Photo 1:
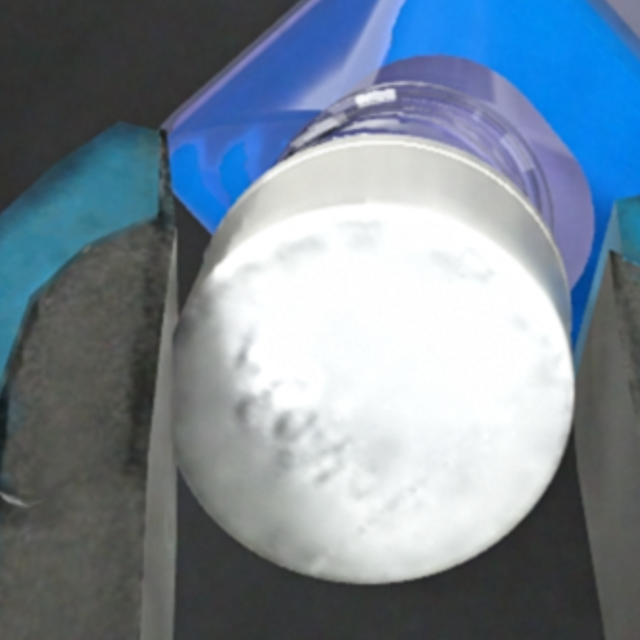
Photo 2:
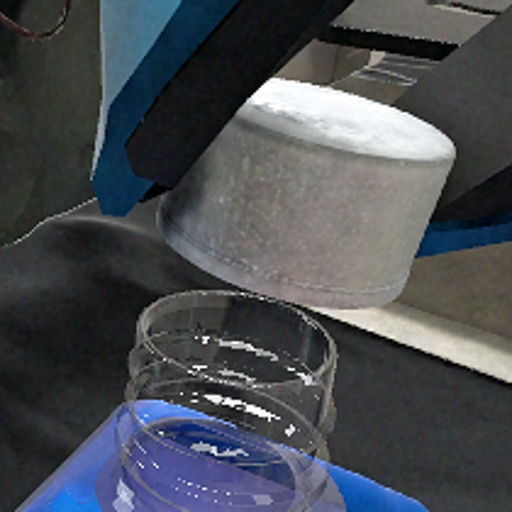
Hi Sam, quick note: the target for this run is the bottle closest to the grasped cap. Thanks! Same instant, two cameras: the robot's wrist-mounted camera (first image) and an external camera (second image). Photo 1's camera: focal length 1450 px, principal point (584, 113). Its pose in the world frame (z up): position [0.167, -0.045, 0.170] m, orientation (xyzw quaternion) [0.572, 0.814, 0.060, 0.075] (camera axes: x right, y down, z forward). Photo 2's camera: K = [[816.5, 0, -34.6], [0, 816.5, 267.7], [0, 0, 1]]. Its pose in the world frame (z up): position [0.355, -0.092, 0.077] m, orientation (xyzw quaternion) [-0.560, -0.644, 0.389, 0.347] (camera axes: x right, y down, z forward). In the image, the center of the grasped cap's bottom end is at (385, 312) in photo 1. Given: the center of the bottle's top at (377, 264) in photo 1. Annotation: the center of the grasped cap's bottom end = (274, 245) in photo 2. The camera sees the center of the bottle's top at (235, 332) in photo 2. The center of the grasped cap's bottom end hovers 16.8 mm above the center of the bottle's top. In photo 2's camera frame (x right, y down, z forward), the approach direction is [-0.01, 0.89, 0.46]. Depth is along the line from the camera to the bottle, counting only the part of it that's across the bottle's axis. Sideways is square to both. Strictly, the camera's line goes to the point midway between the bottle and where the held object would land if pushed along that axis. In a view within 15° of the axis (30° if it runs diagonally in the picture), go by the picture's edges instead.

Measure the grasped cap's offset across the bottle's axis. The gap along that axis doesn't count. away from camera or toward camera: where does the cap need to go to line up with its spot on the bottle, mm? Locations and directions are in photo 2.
toward camera, 2 mm
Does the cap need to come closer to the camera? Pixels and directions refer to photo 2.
Yes.
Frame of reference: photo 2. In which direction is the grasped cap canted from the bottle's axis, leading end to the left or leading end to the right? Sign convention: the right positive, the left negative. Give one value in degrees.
-7
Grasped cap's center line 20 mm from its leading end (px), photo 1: (371, 389)
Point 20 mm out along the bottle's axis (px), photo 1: (341, 317)
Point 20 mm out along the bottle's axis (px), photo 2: (254, 229)
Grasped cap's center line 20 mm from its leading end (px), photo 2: (315, 133)
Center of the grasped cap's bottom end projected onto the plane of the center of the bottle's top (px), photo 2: (257, 330)
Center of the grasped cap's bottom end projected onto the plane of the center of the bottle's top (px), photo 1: (411, 268)
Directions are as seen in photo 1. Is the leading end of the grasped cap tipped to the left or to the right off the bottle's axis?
Left
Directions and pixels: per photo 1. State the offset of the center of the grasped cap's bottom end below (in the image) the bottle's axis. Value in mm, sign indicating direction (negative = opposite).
0
